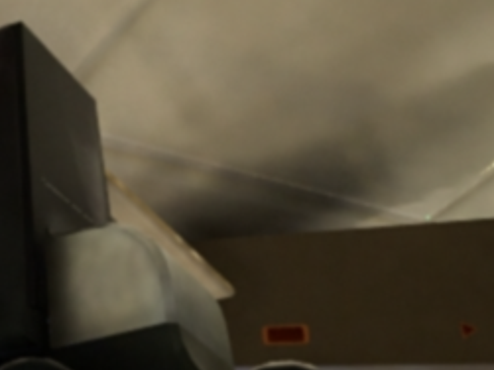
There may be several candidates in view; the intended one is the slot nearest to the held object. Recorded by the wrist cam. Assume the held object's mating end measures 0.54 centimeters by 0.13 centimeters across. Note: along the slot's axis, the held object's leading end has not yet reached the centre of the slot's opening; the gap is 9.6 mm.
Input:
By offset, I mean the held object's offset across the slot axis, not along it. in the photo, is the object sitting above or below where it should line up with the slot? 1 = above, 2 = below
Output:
1

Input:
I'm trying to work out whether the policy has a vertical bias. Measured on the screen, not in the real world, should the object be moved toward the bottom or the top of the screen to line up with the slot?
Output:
Bottom

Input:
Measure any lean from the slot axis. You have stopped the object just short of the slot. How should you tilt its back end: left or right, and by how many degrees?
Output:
Right, 3.2°

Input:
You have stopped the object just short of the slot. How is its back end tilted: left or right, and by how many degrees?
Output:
Left, 3.2°

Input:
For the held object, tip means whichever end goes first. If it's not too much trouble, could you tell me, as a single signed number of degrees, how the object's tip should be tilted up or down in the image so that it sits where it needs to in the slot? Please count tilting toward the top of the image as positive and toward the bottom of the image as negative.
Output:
-2.8°

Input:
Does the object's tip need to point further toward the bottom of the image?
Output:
Yes

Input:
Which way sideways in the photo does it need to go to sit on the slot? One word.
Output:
right

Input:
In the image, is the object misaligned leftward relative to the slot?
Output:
Yes

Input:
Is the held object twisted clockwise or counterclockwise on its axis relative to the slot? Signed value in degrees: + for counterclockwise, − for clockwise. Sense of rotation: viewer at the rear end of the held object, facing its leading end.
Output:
8.2
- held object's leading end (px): (221, 294)
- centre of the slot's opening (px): (285, 334)
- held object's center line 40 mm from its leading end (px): (131, 214)
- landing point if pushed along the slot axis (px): (237, 312)
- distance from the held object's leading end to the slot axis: 9.6 mm
